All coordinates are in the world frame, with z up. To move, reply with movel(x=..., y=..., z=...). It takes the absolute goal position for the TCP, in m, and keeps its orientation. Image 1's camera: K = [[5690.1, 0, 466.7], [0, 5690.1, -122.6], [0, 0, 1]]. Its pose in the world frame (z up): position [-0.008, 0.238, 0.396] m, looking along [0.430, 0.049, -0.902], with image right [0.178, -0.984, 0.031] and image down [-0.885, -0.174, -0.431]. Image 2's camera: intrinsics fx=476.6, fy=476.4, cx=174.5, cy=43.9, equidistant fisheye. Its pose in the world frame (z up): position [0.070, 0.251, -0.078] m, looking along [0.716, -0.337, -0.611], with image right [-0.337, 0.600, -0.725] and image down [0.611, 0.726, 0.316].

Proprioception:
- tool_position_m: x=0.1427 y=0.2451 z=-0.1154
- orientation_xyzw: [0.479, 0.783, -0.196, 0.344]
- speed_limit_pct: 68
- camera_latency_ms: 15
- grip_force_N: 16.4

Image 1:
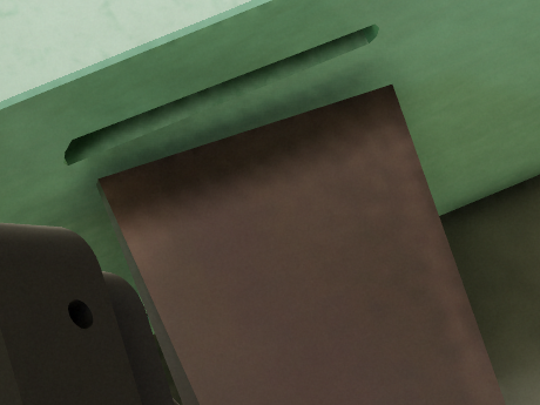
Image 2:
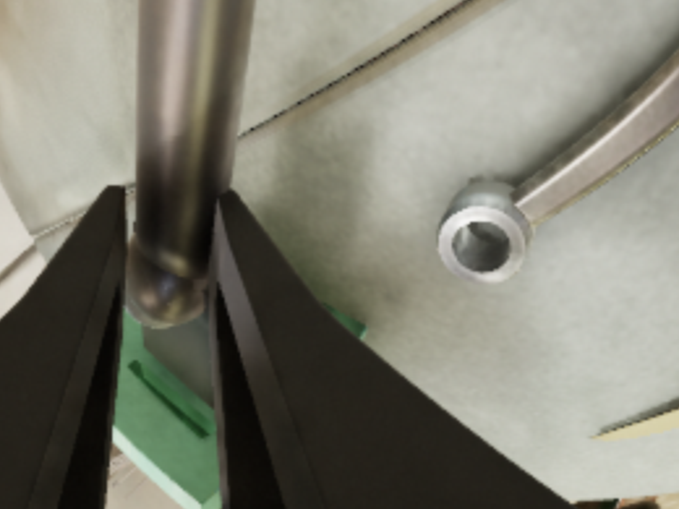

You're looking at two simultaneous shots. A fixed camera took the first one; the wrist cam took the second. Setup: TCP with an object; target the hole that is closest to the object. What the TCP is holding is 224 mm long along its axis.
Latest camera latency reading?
15 ms
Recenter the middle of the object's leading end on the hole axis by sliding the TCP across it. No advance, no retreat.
movel(x=0.1420, y=0.2461, z=-0.1092)
